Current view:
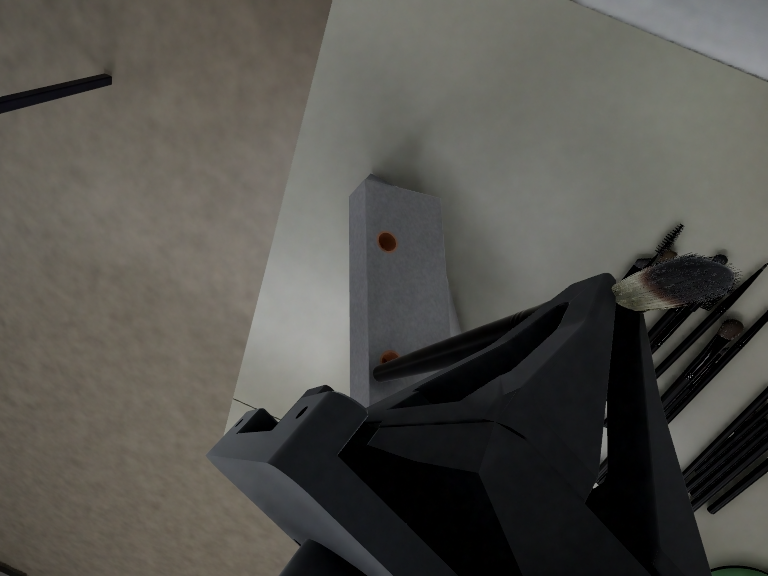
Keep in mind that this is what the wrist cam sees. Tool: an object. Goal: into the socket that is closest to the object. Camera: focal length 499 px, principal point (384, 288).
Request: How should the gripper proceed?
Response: Move the object 3.6 mm up in the image and 10.1 mm away from the camera. Then slide it straight in.
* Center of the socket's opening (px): (391, 362)
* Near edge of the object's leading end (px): (372, 376)
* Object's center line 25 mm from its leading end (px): (402, 367)
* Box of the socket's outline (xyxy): [381, 352, 400, 373]
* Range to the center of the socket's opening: 27.7 cm
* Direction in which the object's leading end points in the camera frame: [-0.45, 0.28, 0.84]
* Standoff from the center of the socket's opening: 1.5 mm
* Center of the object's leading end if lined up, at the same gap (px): (392, 362)
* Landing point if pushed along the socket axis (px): (378, 374)
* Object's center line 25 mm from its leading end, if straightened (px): (403, 366)
